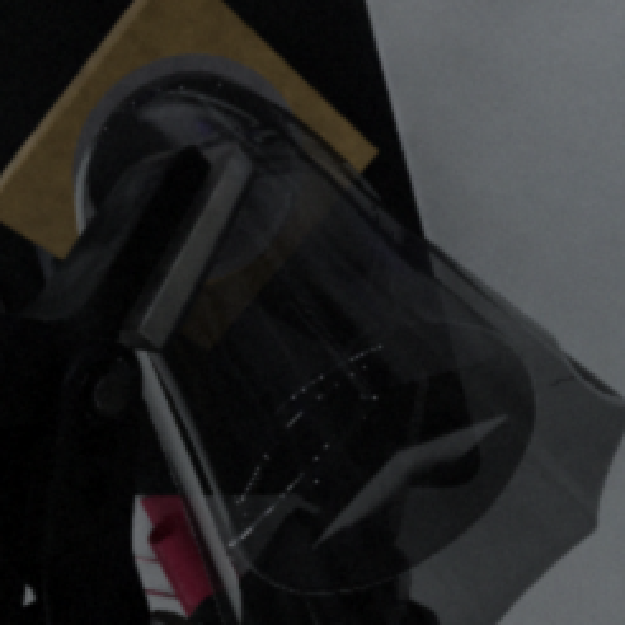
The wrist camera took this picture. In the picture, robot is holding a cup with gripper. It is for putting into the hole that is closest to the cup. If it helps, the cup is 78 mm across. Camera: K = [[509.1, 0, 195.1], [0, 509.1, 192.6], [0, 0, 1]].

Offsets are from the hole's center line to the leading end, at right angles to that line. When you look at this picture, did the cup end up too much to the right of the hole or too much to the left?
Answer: left
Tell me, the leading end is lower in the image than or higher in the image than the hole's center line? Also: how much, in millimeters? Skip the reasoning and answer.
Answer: Higher, 1 mm
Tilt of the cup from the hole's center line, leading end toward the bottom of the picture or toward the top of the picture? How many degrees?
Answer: Up, 4°
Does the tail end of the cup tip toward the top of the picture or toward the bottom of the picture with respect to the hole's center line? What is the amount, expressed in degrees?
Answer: Down, 4°
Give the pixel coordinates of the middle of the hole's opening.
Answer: [194, 176]
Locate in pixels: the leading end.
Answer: [193, 194]
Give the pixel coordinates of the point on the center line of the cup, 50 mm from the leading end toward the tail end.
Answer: [246, 267]
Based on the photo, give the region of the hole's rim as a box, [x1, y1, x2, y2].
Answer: [89, 71, 290, 270]
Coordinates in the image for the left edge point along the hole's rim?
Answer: [89, 182]
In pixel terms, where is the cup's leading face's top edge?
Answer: [195, 77]
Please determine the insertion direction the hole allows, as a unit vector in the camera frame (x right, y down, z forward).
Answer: [-0.22, -0.29, 0.93]
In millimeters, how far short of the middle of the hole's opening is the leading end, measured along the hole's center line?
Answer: Hard to tell at this size: about 22 to 42 mm. A closer look would settle it.
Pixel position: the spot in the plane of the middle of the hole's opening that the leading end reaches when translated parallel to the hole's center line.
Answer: [178, 174]
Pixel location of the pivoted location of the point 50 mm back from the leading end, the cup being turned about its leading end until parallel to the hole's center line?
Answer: [237, 255]
